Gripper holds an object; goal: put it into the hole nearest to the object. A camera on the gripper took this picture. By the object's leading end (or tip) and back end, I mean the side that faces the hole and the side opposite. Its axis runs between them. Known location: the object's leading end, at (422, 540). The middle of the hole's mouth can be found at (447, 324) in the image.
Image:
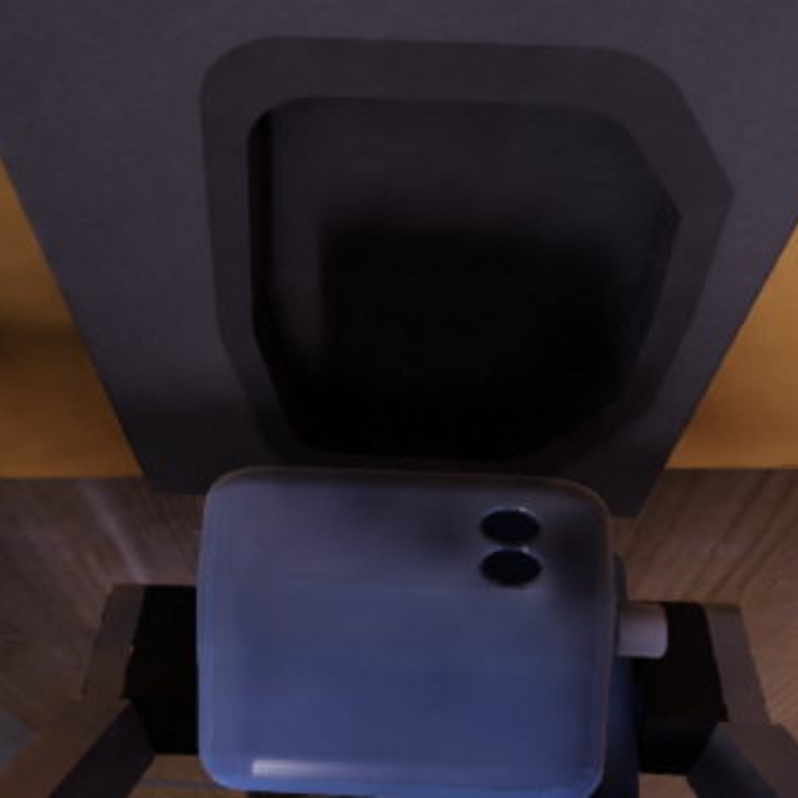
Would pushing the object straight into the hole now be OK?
Not yet. Tilt the object's back end 11° towards the camera, pivoting on its leading end. Shift the object 2.8 mm right and 14.5 mm towards the camera. Then slide it straight in.
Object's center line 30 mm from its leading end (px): (418, 772)
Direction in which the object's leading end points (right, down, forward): [0.04, -0.92, 0.40]
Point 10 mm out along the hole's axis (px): (446, 384)
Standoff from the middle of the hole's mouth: 27.3 mm
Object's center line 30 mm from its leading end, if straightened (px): (415, 768)
